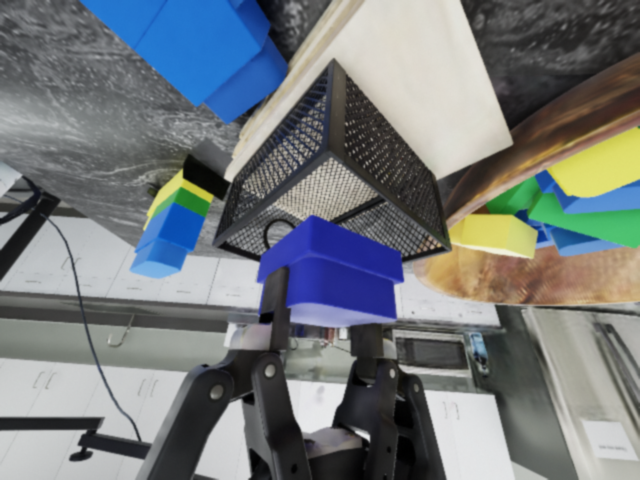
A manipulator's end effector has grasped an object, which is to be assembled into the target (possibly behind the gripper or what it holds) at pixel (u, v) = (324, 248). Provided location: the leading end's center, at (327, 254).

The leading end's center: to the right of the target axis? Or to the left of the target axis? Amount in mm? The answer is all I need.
right, 1.5 mm
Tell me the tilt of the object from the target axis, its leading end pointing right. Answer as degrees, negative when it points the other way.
-1
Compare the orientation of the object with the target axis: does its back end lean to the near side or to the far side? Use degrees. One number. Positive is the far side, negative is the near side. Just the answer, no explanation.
0
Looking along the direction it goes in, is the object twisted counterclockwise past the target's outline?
Yes.
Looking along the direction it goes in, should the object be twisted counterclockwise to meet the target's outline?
No.
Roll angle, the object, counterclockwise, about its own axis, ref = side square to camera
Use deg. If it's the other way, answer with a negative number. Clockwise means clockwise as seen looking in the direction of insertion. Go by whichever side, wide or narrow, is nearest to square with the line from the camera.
-35
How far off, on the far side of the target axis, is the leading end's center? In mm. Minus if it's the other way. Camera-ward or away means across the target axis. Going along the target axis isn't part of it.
+6.4
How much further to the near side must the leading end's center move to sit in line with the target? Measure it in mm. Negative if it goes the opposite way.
+6.4
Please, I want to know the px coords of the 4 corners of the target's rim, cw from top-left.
(216, 247), (331, 156), (448, 250), (322, 282)
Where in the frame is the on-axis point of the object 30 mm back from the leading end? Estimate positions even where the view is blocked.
(324, 302)
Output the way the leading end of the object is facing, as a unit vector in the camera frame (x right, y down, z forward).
[0.05, -0.88, 0.46]
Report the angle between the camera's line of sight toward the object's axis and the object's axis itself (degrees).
66°
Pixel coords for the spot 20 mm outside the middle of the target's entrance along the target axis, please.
(322, 280)
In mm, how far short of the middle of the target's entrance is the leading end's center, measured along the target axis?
0.7 mm
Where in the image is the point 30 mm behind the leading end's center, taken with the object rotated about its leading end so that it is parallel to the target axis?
(324, 302)
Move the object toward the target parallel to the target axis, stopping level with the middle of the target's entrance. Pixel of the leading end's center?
(327, 253)
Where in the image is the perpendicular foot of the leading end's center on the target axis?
(324, 249)
